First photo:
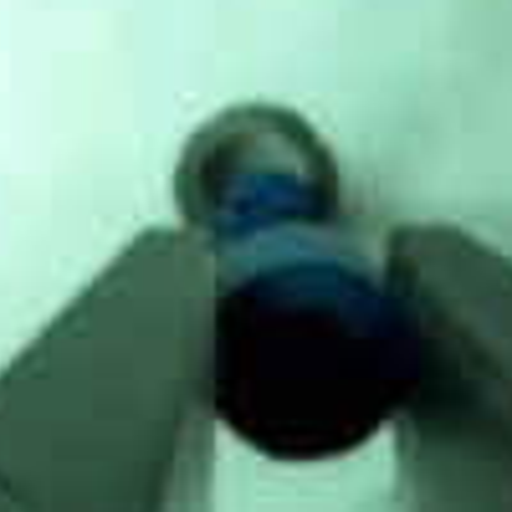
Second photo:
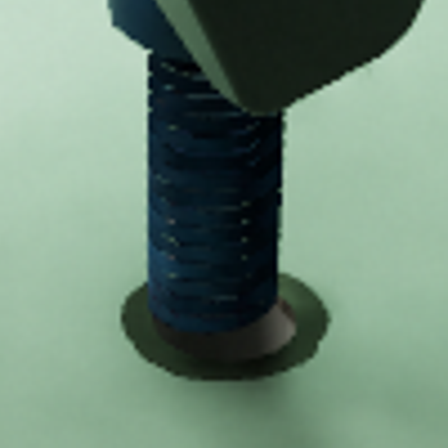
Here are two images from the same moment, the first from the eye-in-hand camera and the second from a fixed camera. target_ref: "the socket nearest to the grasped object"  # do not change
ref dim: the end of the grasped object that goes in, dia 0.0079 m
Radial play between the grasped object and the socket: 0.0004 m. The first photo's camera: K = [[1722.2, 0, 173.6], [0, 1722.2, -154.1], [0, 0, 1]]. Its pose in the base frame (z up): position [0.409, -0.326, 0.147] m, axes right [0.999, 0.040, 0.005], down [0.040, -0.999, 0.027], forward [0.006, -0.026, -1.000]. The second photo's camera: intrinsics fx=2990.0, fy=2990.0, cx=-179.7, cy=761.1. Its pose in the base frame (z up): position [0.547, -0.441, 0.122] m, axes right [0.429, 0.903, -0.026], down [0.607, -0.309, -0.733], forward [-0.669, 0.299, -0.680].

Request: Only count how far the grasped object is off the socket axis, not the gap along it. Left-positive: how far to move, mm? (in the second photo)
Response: -0.8 mm
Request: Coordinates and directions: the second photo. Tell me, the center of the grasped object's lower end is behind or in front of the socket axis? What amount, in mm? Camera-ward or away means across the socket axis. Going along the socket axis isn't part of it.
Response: 1.8 mm in front
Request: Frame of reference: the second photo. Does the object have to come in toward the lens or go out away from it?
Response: out
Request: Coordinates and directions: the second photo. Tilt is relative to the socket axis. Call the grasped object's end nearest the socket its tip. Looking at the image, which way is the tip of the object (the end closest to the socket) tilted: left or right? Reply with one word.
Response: right
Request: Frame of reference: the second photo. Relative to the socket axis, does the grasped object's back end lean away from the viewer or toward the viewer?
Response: toward
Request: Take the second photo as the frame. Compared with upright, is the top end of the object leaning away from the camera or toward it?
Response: toward
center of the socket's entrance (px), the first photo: (255, 188)
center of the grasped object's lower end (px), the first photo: (270, 219)
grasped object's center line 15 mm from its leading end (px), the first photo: (287, 288)
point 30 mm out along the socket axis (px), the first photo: (282, 302)
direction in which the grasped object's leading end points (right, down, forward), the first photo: [-0.02, -0.09, 1.00]
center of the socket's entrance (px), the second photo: (224, 319)
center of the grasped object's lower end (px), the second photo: (212, 296)
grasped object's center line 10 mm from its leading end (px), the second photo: (215, 156)
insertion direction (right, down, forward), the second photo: [0.03, 0.73, 0.68]
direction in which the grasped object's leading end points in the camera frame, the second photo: [0.07, 0.70, 0.71]
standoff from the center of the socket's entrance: 2.8 mm
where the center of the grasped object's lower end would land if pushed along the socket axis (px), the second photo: (209, 335)
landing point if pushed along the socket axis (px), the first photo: (268, 210)
